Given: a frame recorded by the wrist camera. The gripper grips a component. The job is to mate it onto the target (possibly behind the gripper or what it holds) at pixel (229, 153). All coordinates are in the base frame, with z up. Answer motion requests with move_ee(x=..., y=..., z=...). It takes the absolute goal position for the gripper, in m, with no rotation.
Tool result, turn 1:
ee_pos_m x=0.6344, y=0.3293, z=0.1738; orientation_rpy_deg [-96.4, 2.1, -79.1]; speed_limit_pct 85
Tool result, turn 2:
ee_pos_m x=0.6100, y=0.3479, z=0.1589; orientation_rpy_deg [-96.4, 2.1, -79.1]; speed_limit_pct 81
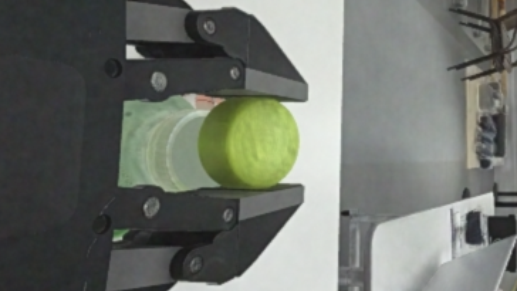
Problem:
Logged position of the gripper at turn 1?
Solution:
x=0.6344, y=0.3293, z=0.1738

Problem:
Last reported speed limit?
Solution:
81%

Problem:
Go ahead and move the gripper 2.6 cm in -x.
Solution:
move_ee(x=0.5840, y=0.3479, z=0.1589)
